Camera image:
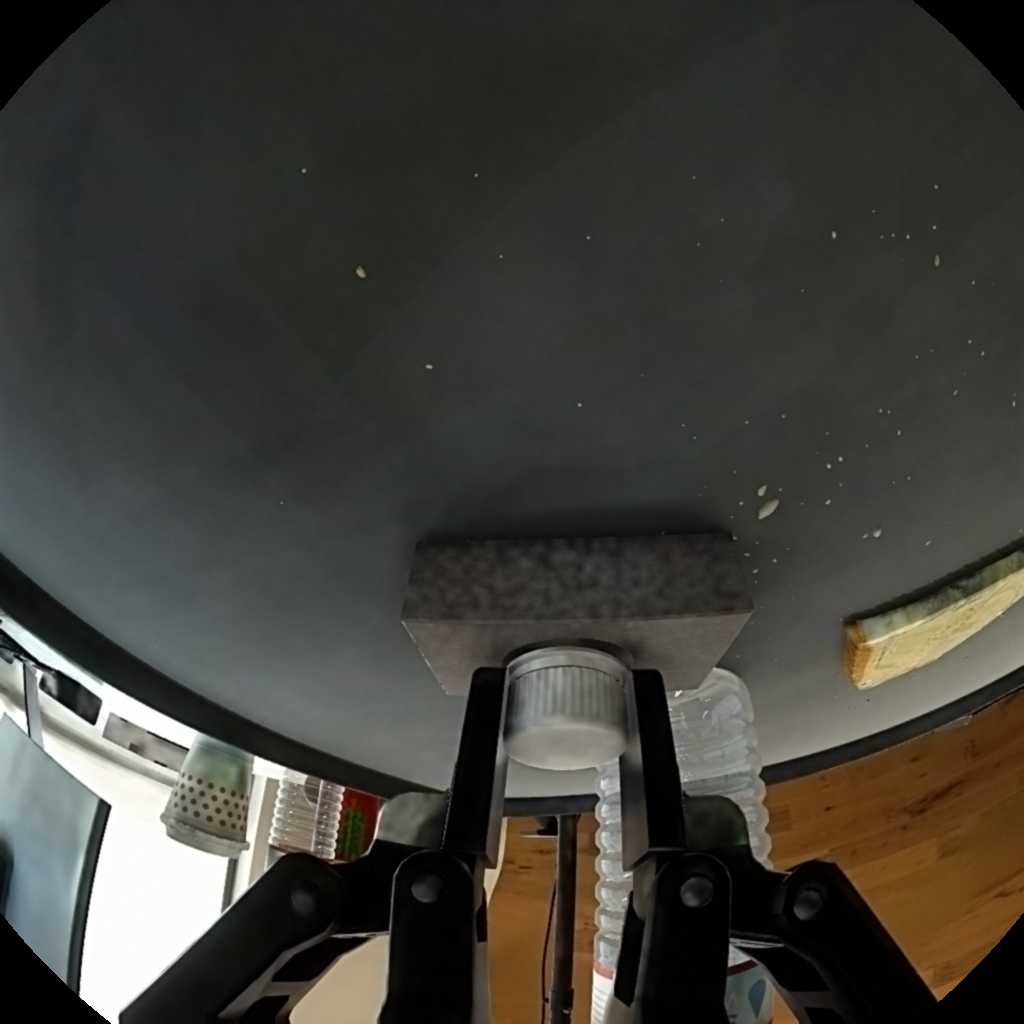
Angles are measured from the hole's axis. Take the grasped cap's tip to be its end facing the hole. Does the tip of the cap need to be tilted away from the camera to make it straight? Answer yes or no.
no
